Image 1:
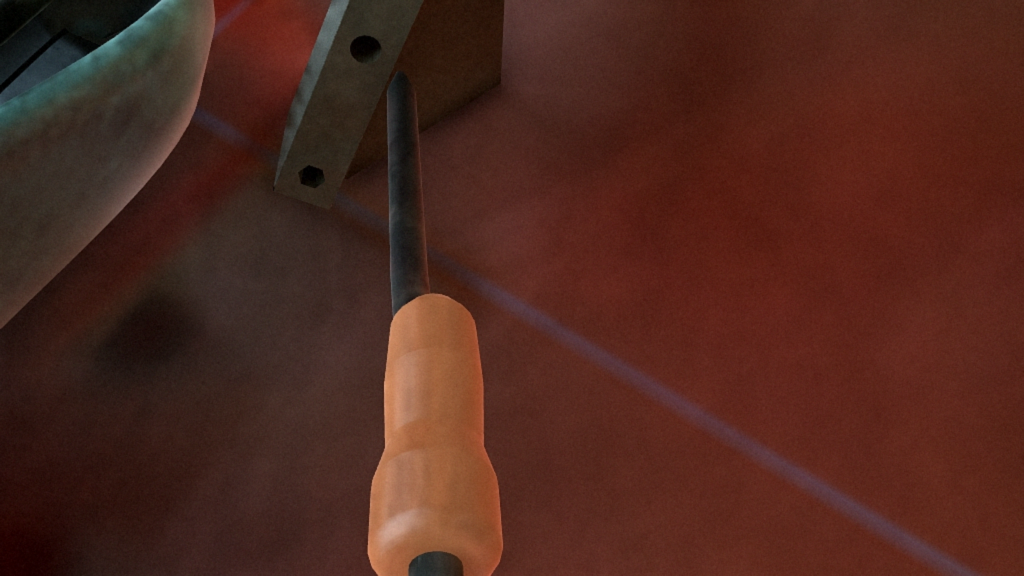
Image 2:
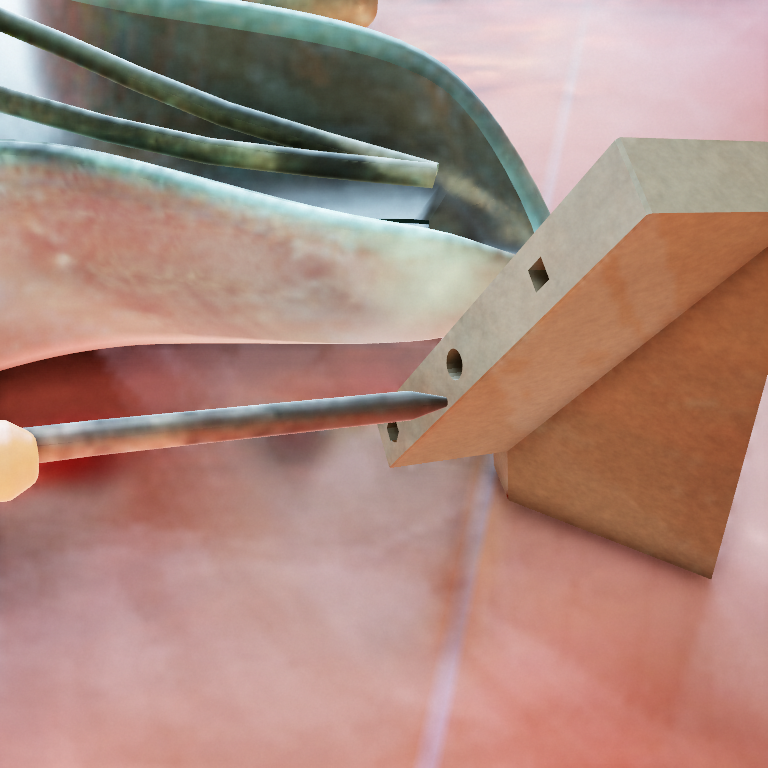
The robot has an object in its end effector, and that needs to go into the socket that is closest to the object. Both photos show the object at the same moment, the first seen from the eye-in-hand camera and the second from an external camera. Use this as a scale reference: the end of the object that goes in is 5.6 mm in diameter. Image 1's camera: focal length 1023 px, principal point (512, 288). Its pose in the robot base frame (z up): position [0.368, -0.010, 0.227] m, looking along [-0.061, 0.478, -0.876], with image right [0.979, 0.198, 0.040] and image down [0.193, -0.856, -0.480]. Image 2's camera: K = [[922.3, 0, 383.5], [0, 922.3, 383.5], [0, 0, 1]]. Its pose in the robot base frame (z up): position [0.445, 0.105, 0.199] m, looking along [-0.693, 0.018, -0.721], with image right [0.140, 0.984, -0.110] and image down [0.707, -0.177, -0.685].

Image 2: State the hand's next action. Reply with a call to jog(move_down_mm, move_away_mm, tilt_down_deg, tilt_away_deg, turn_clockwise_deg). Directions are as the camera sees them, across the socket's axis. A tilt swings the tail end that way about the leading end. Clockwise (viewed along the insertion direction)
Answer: jog(-7.1, 2.8, 1, 3, 0)
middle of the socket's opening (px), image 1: (365, 49)
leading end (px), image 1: (400, 75)
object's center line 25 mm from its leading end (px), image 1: (401, 137)
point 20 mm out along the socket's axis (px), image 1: (360, 101)
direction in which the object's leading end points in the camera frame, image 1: [-0.09, -0.62, 0.78]
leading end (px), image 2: (445, 402)
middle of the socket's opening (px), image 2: (454, 364)
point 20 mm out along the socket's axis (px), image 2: (362, 372)
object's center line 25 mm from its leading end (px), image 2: (327, 412)
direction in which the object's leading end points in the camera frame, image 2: [0.88, -0.07, 0.48]
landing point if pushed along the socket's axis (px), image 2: (465, 399)
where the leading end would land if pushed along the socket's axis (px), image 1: (401, 64)
